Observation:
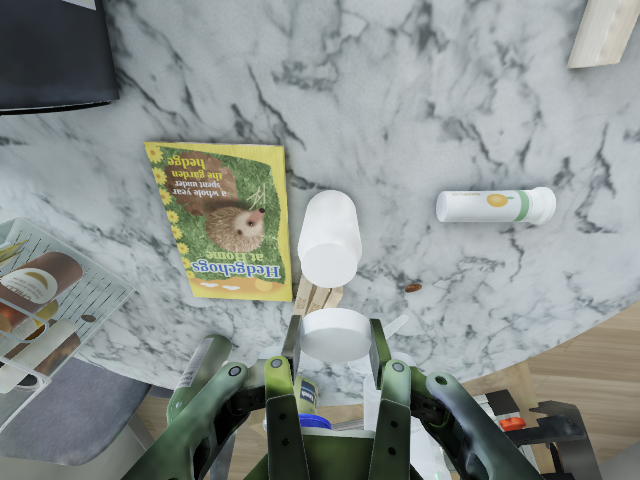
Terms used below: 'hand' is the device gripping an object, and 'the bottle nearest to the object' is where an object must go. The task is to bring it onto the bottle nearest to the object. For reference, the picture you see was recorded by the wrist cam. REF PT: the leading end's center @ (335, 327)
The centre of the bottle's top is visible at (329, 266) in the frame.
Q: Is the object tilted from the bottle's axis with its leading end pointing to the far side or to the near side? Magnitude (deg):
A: Near side, 10 degrees
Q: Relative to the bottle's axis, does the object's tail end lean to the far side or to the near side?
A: Far side
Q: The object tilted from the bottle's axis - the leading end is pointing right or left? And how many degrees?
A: 0 degrees
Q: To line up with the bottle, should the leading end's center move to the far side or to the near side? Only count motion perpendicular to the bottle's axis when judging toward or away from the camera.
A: Near side
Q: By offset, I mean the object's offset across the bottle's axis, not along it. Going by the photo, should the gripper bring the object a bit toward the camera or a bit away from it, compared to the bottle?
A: A bit toward the camera, 25.0 mm.
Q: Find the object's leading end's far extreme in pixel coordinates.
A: (335, 344)
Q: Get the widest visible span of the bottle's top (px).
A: 56 px
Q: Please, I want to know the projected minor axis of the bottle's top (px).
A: 45 px
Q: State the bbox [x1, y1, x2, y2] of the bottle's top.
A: [301, 243, 357, 288]
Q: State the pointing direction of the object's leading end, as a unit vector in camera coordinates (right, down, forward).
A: [0.05, -0.66, 0.75]
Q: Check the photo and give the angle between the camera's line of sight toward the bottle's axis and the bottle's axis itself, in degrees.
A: 37 degrees
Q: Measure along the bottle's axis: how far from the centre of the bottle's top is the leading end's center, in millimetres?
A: 33.7 mm
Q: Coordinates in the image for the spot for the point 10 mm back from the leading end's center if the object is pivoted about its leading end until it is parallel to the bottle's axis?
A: (335, 340)
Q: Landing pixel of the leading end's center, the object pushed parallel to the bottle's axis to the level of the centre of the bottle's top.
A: (335, 292)
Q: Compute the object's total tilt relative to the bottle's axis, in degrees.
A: 10 degrees
